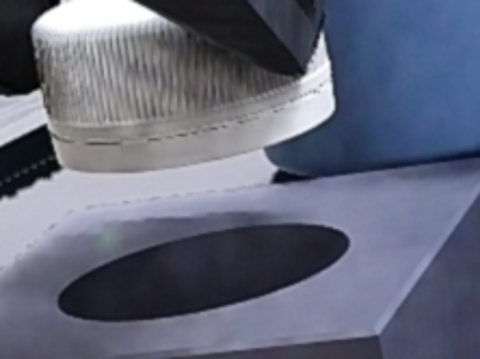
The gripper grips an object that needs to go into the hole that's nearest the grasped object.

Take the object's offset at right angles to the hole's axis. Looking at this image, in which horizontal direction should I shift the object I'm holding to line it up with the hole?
To the left.
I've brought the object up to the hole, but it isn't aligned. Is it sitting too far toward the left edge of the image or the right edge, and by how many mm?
The right edge, 2.4 mm
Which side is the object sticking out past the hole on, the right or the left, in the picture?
right
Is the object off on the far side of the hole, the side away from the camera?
Yes
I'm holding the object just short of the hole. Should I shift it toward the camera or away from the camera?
I should shift it toward the camera.
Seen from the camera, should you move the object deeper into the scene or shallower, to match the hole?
Shallower
